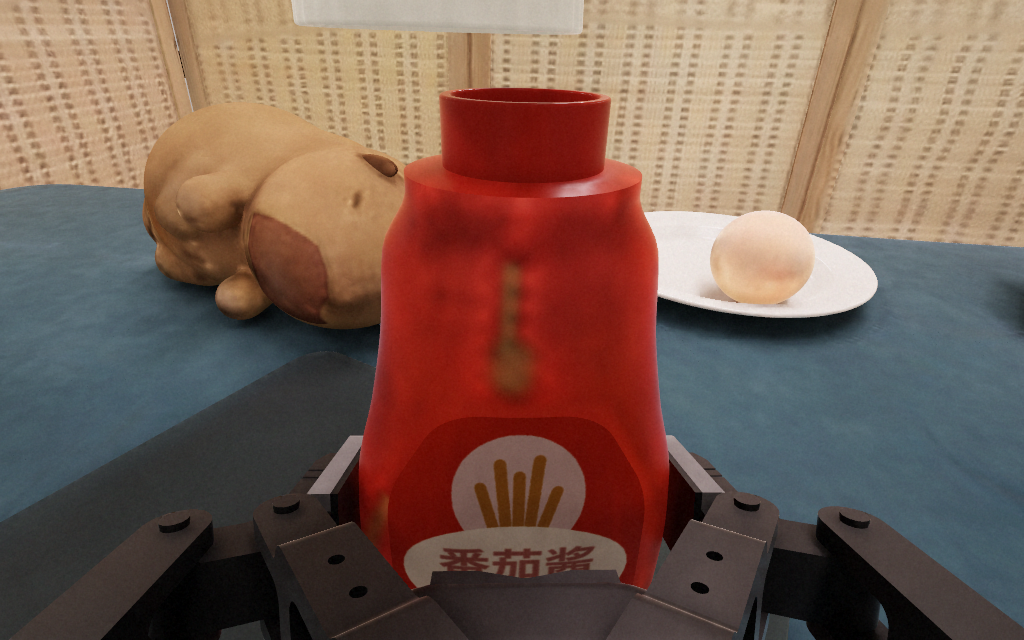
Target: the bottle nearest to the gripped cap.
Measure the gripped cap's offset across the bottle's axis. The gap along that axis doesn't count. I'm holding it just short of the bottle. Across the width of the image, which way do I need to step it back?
To the right.
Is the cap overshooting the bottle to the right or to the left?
left
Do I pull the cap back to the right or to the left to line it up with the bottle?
right
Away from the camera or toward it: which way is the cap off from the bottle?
toward
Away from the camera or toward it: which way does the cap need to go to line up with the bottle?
away
